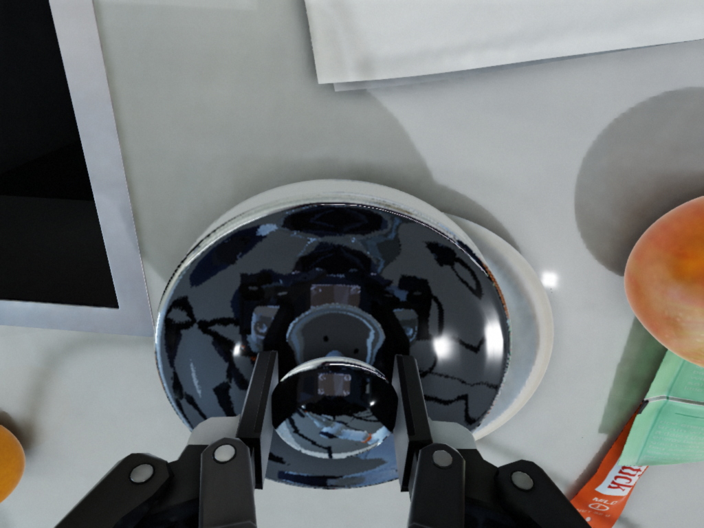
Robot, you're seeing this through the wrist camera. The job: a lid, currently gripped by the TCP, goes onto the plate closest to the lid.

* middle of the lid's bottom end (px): (335, 340)
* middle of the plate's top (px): (387, 357)
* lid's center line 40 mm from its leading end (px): (334, 412)
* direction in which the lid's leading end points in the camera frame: [-0.03, -0.42, 0.91]
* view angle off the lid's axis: 34°
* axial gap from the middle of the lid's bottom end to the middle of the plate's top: 26.2 mm
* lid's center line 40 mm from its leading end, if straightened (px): (326, 419)
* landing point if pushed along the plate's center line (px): (339, 303)
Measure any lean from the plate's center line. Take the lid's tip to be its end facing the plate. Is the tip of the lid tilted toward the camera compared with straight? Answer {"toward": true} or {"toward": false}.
{"toward": false}
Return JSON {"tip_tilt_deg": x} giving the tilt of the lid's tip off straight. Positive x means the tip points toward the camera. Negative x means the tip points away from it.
{"tip_tilt_deg": -4}
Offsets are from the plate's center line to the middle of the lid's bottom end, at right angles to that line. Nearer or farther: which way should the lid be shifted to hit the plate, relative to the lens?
Farther
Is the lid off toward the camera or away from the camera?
toward the camera
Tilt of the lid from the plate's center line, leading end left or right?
left
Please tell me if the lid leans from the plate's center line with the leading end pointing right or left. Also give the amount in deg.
left, 4°
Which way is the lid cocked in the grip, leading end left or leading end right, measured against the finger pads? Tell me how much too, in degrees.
left, 1°
